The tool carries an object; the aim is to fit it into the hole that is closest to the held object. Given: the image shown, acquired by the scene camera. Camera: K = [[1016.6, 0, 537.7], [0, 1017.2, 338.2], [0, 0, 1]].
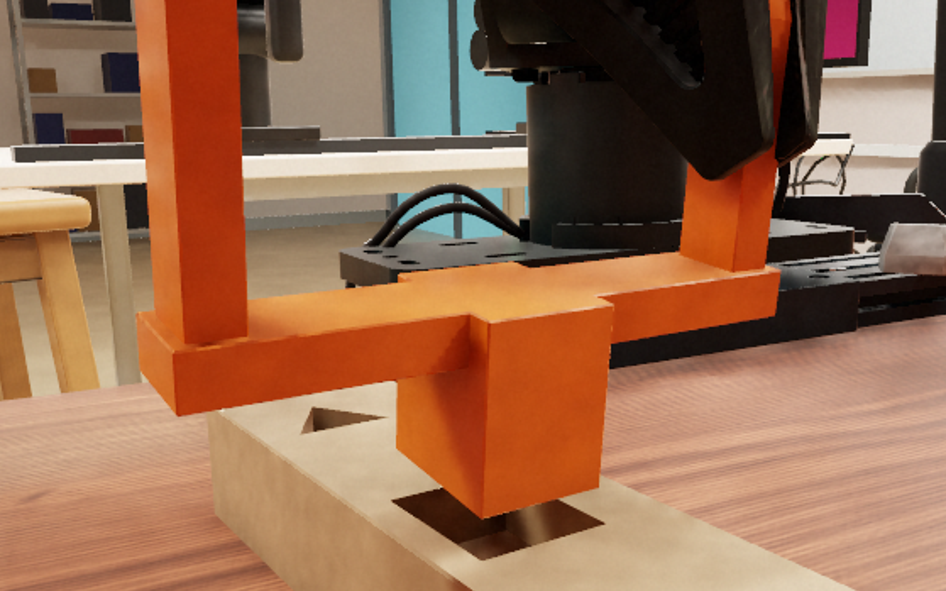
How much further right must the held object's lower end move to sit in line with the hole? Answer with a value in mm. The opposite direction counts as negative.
-0.1
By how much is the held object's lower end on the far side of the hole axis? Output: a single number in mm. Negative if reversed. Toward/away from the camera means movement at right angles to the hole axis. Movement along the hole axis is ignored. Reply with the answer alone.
1.6
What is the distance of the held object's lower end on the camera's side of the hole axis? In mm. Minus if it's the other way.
-1.6
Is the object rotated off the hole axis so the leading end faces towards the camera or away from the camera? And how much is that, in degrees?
away, 5.5°
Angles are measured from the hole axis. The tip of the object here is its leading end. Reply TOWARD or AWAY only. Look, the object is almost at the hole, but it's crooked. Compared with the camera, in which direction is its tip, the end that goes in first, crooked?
AWAY
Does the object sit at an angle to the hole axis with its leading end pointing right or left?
left
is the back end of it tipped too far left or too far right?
right
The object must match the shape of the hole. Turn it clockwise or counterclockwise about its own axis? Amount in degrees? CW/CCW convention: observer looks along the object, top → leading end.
counterclockwise, 1.1°
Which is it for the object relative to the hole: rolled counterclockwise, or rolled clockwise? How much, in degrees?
clockwise, 1.1°
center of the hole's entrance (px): (494, 511)
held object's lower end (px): (494, 468)
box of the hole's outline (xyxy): [389, 472, 606, 561]
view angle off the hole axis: 67.7°
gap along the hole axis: 6.8 mm
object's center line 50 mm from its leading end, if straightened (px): (489, 157)
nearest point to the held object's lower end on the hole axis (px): (493, 472)
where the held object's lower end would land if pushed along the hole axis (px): (495, 507)
